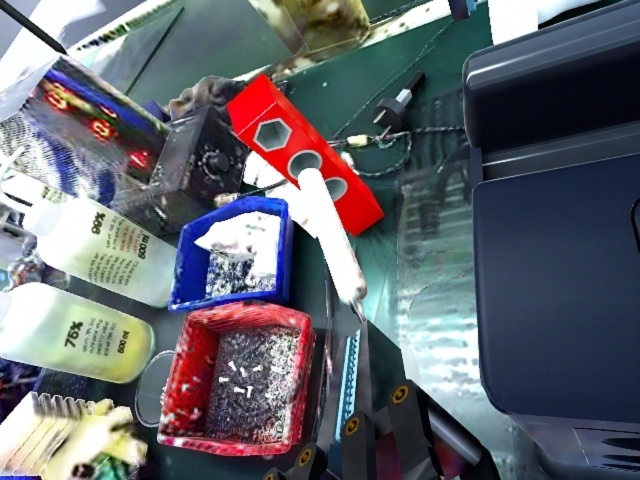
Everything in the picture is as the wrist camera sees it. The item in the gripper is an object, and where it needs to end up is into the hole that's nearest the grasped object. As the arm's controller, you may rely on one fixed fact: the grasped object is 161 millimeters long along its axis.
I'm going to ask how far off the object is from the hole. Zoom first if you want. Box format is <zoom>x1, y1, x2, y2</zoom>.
<zoom>250, 110, 380, 240</zoom>
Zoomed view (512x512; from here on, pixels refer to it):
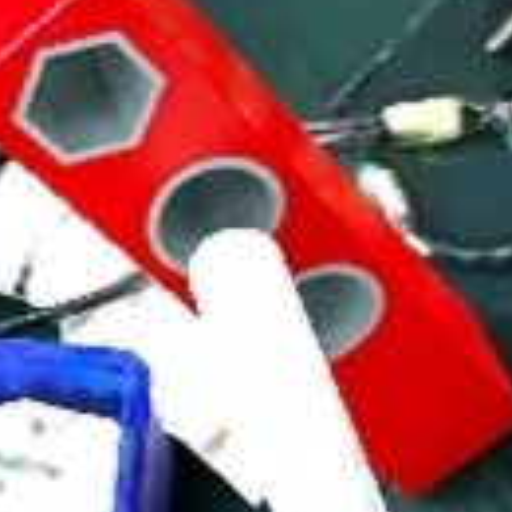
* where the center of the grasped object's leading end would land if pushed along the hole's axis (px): (208, 209)
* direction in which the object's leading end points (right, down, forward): [-0.27, -0.72, 0.64]
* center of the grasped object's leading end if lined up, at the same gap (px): (237, 266)
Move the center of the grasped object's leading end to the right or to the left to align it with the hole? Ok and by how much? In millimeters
right, 0.6 mm
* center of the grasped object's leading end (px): (229, 257)
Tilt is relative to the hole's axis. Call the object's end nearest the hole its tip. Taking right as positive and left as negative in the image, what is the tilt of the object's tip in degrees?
2°
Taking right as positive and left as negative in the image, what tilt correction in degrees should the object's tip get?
-2°
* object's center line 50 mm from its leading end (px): (307, 453)
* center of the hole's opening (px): (215, 218)
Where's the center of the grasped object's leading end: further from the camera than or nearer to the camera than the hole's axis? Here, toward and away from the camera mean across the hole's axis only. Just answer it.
nearer
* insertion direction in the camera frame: [-0.30, -0.72, 0.62]
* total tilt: 2°
